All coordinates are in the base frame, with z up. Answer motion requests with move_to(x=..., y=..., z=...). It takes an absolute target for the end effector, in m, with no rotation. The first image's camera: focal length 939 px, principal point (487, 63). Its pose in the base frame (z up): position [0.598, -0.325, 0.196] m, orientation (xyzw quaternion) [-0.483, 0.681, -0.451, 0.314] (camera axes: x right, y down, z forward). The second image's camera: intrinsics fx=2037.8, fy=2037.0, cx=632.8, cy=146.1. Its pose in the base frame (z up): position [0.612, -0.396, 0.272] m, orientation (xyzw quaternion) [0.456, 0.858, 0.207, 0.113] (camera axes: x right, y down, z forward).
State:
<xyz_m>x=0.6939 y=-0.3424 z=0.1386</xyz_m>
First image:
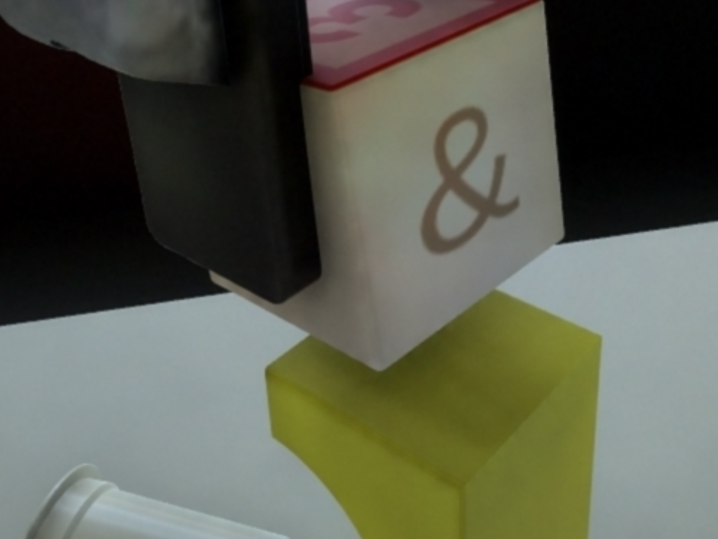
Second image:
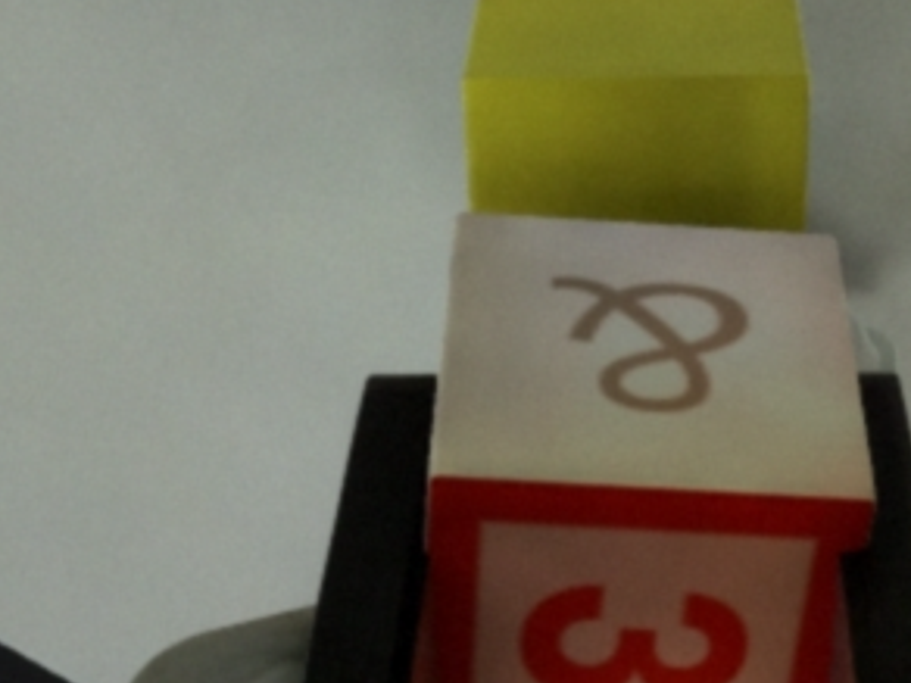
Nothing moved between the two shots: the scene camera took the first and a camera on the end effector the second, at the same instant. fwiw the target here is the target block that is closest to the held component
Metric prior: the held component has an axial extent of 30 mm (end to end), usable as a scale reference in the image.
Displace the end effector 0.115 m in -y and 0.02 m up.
move_to(x=0.6939, y=-0.4574, z=0.1586)
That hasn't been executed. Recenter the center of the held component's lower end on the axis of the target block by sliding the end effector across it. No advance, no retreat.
move_to(x=0.6872, y=-0.3463, z=0.1386)
